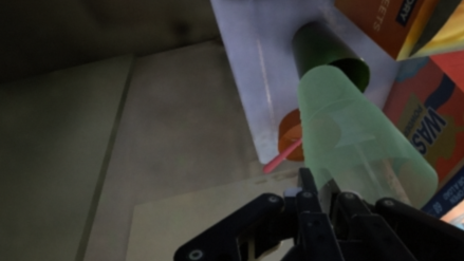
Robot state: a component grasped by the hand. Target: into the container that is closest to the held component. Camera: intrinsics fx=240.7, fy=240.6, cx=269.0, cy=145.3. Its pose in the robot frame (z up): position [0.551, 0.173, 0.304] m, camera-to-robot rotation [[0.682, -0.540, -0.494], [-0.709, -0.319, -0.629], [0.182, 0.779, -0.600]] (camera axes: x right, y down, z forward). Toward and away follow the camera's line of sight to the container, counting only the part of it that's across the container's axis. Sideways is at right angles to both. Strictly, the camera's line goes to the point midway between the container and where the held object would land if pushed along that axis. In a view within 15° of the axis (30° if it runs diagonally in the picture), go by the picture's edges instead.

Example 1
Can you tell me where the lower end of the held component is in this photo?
(321, 87)
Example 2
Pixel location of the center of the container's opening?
(336, 87)
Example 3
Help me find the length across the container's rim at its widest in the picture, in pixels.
70 px
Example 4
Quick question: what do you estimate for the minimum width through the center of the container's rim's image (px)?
46 px
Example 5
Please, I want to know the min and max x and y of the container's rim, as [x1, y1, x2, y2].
[305, 58, 369, 111]
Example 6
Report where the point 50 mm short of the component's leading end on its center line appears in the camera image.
(333, 114)
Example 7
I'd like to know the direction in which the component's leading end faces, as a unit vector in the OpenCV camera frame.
[-0.07, -0.67, 0.74]
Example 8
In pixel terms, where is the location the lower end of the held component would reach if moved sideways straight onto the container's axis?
(339, 92)
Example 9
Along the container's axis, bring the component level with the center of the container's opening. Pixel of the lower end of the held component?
(319, 83)
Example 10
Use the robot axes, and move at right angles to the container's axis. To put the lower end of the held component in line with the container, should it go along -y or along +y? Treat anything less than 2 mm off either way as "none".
-y
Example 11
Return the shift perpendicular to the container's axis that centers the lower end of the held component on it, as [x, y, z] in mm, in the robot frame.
[9.0, -22.8, 0.0]
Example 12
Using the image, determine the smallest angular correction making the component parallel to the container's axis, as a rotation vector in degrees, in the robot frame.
[12, -3, 0]
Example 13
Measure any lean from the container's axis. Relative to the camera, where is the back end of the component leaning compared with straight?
Toward the camera
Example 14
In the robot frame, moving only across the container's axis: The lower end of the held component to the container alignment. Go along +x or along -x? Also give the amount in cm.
+x, 0.90 cm
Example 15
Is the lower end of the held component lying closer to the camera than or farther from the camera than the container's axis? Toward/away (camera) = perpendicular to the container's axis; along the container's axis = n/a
closer
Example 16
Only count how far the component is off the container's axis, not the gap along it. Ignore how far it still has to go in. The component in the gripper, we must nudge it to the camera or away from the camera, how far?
Away from the camera, 19.7 mm.
